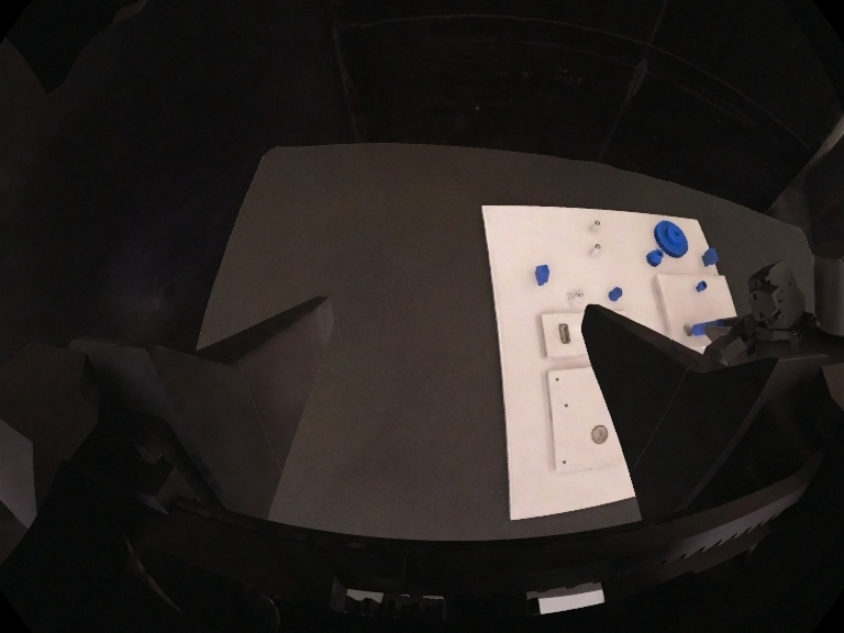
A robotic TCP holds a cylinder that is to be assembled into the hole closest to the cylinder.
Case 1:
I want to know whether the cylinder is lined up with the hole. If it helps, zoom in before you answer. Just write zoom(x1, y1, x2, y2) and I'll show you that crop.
zoom(640, 280, 750, 390)
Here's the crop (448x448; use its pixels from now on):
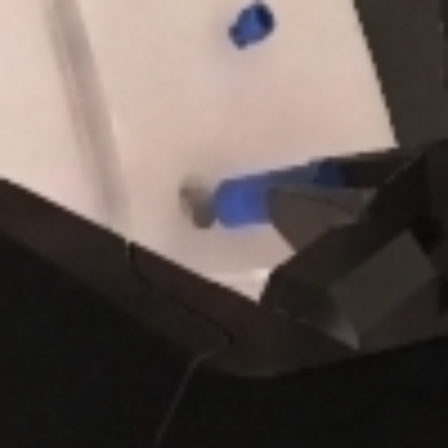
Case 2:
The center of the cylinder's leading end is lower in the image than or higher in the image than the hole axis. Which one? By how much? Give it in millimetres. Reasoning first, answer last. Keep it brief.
Leading end at (229, 204), hole at (199, 202)
Gap along the axis ≈ 11.6 mm
Pushed straight in, it lands at (208, 215)
Its miss has a component of 15.8 px toward the bottom of the picture
Scale that way ≈ 3.05 px/mm
Offset = 15.8 / 3.05 = 5.2 mm
Answer: 5.2 mm lower
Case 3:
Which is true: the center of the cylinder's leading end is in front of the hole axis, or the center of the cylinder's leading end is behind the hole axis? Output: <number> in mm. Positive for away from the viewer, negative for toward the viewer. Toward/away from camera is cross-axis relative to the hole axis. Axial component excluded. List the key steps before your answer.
Leading end at (229, 204), hole at (199, 202)
Gap along the axis ≈ 11.6 mm
Pushed straight in, it lands at (208, 215)
Its miss has a component of 3.0 px away from the viewer
Scale that way ≈ 2.02 px/mm
Offset = 3.0 / 2.02 = 1.5 mm
Answer: +1.5
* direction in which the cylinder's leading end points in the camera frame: [0.05, 0.13, 0.99]
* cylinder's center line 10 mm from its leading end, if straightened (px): (248, 193)
